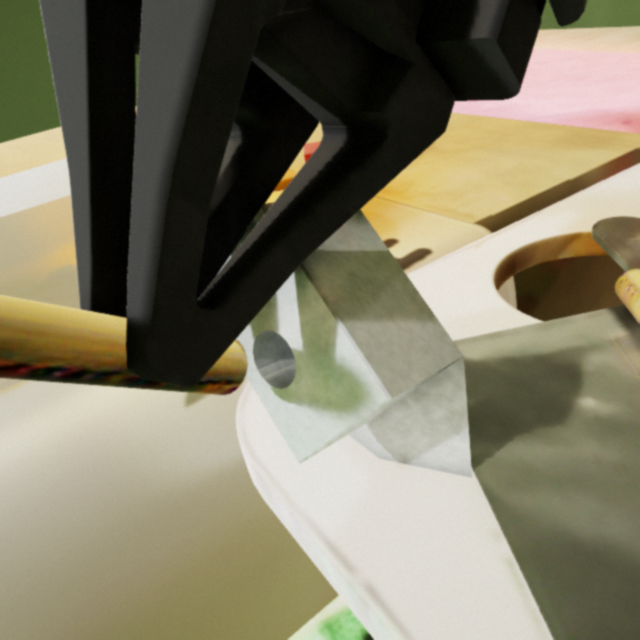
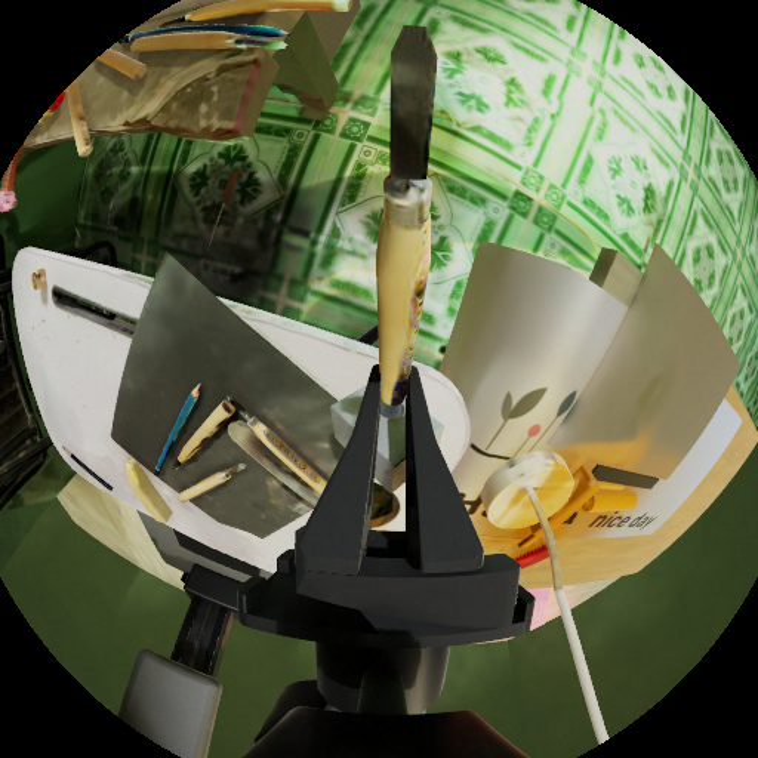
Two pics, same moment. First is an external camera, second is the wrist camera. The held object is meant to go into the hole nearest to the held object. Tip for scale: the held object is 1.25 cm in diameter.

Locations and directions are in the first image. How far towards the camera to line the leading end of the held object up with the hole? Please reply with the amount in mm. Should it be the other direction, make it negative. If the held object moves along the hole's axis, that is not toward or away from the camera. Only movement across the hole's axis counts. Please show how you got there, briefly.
The first image: leading end at [228, 366], hole at [273, 359]
The second image: leading end at [393, 394], hole at [391, 408]
Let g be the gap along the axis, d the offset away from the first image's camera, and s the offset downward in the first image
s ≈ -2.4 mm
In the first image it looks 9.5 mm out along the axis: 0.77 g + 0.64 d + 0.01 s = 9.5
In the second image it looks 0.2 mm across the axis (right is positive): 0.85 d - 0.52 s = 0.2
Solving: g = 13.4 mm, d = -1.2 mm
Final answer: -1.2
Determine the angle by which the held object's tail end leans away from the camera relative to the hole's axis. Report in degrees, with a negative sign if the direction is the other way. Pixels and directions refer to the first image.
-13
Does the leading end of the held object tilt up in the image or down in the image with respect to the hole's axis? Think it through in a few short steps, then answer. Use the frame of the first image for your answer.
Leading end at [228, 366]
30 mm back along its center line: [108, 350]
If it were straight, that would be at [102, 416]
The difference has a component of 57.8 px up in the image
At about 5.57 px/mm, that's 57.8 / 5.57 = 10.4 mm
Its tail end leans asin(10.4 / 30) = 20° that way, so its leading end points down in the image
Final answer: down
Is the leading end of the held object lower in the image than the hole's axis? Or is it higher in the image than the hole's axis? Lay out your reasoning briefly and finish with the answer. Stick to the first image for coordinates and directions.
Leading end at [228, 366], hole at [273, 359]
Gap along the axis ≈ 13.4 mm
Pushed straight in, it lands at [273, 348]
Its miss has a component of 10.5 px up in the image
Scale that way ≈ 4.3 px/mm
Offset = 10.5 / 4.3 = 2.4 mm
Final answer: higher
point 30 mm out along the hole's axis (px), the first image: [165, 404]
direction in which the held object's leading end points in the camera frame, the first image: [0.59, 0.15, 0.79]
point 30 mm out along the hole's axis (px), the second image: [394, 365]
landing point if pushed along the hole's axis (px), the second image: [391, 412]
